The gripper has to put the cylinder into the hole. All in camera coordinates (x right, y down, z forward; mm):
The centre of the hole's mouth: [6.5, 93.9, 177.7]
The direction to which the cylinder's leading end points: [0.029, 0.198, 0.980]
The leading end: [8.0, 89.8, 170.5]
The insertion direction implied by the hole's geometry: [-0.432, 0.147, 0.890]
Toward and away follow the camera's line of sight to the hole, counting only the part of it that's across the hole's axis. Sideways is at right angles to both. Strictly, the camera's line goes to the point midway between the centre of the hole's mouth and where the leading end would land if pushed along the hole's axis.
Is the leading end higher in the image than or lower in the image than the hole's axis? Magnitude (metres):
Higher, 0.001 m
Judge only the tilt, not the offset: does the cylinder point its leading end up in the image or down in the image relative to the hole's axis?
Up
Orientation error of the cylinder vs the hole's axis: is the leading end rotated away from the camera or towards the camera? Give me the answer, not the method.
Away
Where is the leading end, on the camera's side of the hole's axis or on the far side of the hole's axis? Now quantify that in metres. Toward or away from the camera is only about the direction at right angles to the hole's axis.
Camera's side, 0.003 m
